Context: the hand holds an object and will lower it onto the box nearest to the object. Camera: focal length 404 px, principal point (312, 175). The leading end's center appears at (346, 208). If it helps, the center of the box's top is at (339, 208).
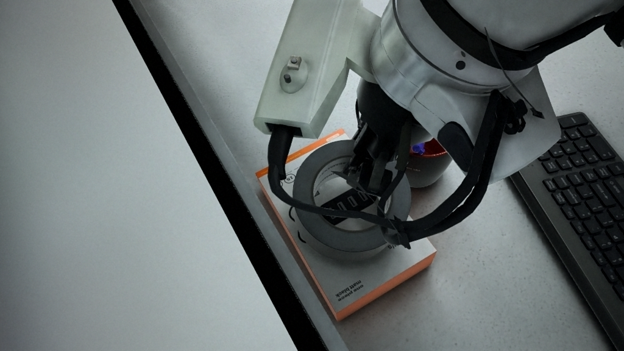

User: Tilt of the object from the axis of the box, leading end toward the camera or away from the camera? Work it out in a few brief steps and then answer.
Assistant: If it were straight, the object would be seen about 26° from end-on
It's seen about 19° from end-on
Its rear end leans 26 - 19 = 7° toward the camera, so its leading end points away from the camera
Answer: away

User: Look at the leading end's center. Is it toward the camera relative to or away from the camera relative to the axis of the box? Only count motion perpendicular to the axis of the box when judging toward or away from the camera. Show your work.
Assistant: Leading end at (346, 208), box at (339, 208)
Gap along the axis ≈ 14.7 mm
Pushed straight on, it lands at (346, 214)
Its miss has a component of 5.8 px toward the camera
Scale that way ≈ 0.8 px/mm
Offset = 5.8 / 0.8 = 7.2 mm
Answer: toward

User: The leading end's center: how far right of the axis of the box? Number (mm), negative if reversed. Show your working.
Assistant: Leading end at (346, 208), box at (339, 208)
Gap along the axis ≈ 14.7 mm
Pushed straight on, it lands at (346, 214)
Its miss has a component of 7.1 px right
Scale that way ≈ 0.89 px/mm
Offset = 7.1 / 0.89 = 8.0 mm
Answer: +8.0

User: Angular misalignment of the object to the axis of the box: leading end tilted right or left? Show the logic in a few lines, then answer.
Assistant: Leading end at (346, 208)
50 mm back along its center line: (351, 192)
If it were straight, that would be at (345, 186)
The difference has a component of 6.1 px right
At about 1.02 px/mm, that's 6.1 / 1.02 = 6.0 mm
Its rear end leans asin(6.0 / 50) = 7° that way, so its leading end points left
Answer: left
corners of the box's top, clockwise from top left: (254, 172), (341, 127), (438, 251), (335, 313)
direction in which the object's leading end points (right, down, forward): [-0.03, 0.39, 0.92]
